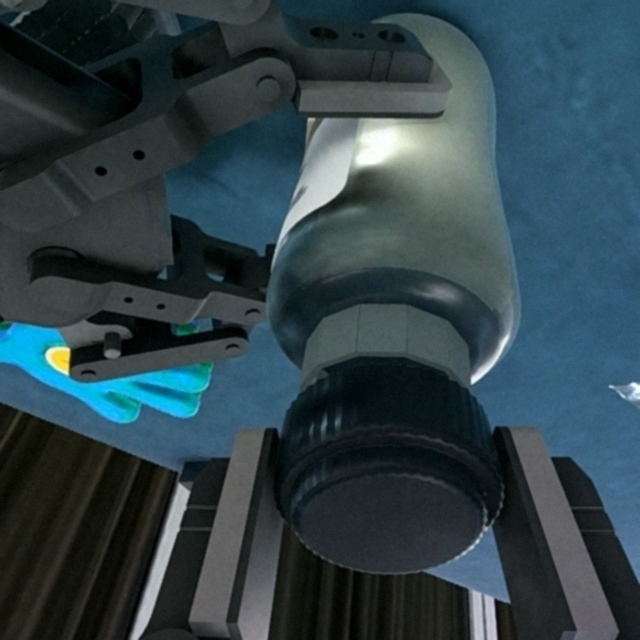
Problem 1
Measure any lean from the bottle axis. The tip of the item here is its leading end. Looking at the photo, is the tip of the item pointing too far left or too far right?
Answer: It's pointing too far left.
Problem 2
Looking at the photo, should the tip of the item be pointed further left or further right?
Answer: It should be pointed further right.
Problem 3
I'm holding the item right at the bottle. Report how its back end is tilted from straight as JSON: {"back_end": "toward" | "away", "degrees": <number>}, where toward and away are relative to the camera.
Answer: {"back_end": "toward", "degrees": 12.3}
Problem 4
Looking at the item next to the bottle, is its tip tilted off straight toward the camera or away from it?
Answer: Its tip is tilted off away from the camera.
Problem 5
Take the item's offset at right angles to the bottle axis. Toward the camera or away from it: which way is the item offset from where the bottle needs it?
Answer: Away
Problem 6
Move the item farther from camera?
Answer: No
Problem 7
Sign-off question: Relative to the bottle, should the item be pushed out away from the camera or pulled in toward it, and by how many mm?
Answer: In toward the camera, 2 mm
